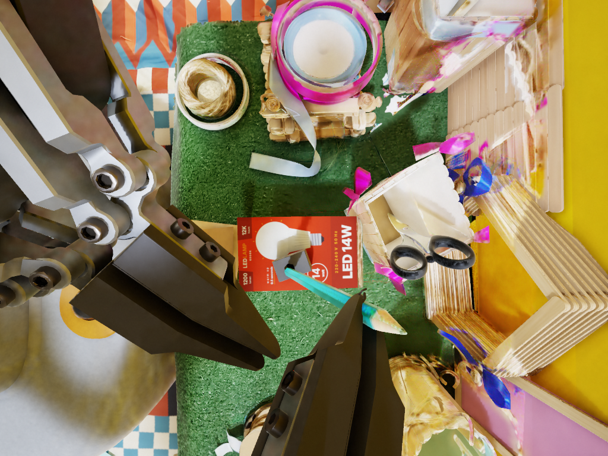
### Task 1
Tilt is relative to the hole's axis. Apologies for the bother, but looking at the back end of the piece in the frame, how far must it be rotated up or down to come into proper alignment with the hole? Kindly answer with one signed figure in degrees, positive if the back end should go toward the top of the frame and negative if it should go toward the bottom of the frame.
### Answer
-2°
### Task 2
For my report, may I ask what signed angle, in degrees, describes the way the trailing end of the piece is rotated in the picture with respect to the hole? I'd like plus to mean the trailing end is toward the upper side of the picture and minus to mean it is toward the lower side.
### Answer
+2°
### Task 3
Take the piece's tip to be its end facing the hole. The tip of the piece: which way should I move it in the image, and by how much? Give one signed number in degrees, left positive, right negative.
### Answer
-16°
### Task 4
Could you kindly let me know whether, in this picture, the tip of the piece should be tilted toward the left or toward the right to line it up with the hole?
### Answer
The tip should be tilted toward the right.
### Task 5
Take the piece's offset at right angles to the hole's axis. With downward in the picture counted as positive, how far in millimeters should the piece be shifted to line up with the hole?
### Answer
-2.2 mm
